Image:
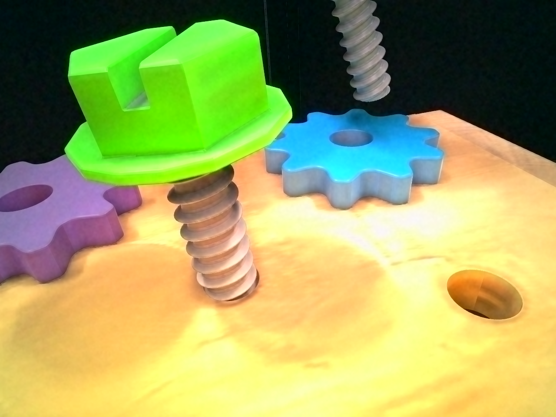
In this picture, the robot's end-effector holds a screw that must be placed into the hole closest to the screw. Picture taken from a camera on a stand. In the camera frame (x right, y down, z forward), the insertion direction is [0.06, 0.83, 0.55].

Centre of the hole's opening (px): (350, 137)
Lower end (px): (371, 95)
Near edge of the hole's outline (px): (349, 146)
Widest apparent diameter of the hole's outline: 44 px
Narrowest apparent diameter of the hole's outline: 17 px
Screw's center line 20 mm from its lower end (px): (356, 27)
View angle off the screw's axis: 65 deg
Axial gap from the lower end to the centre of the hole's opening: 11.3 mm
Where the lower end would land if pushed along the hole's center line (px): (369, 130)
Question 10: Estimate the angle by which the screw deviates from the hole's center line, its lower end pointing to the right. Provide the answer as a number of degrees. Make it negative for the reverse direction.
16
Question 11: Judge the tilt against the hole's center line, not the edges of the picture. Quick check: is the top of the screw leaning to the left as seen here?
Yes.
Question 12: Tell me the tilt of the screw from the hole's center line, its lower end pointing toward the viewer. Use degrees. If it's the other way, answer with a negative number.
-9
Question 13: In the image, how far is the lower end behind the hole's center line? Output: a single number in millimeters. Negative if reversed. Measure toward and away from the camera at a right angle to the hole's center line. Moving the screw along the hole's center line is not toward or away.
5.7
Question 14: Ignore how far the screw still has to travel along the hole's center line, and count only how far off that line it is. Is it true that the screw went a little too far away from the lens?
Yes
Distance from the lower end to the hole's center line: 7.9 mm
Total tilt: 18 deg
